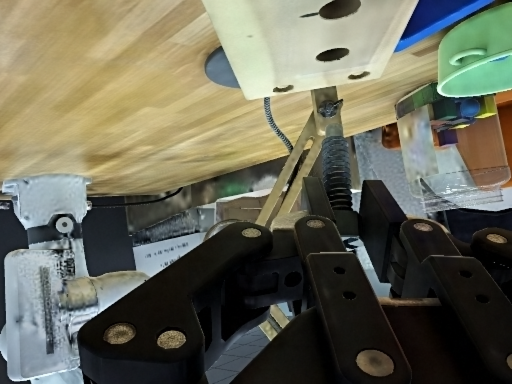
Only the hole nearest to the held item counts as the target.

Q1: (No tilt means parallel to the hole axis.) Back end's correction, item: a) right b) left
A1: a
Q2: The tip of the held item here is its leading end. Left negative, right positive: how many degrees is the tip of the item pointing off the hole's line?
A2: 5°
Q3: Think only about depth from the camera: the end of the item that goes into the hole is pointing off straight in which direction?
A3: Away from the camera
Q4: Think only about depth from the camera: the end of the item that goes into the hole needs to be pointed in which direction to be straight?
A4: Toward the camera
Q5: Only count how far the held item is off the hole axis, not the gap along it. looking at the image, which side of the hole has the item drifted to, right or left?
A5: left
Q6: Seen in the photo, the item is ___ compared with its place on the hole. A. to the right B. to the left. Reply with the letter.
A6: B
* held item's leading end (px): (333, 127)
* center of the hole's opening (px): (332, 55)
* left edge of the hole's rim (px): (316, 58)
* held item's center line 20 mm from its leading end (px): (336, 169)
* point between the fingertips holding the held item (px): (339, 203)
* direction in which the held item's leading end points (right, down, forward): [0.03, -0.91, 0.42]
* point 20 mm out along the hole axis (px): (340, 101)
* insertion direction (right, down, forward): [-0.14, -0.99, 0.10]
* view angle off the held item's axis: 57°
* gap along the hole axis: 30 mm
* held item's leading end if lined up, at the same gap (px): (343, 124)
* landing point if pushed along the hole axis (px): (323, 58)
